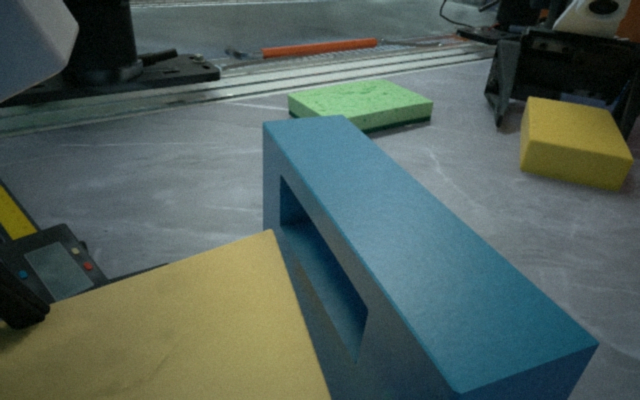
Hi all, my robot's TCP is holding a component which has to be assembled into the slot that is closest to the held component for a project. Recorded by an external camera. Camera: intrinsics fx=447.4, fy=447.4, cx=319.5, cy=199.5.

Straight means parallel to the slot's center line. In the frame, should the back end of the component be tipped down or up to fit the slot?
up
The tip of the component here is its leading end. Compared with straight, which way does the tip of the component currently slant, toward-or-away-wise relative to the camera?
Toward the camera
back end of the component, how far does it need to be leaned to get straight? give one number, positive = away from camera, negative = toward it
-14°
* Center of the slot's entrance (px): [313, 256]
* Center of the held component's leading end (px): [305, 319]
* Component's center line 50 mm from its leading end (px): [139, 381]
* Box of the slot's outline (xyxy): [279, 172, 368, 369]
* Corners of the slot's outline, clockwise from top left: [280, 172], [368, 306], [358, 369], [279, 224]
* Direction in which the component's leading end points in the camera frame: [0.94, -0.31, 0.13]
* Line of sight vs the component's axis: 89 degrees
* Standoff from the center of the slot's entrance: 6.8 mm
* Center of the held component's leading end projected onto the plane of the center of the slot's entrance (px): [326, 314]
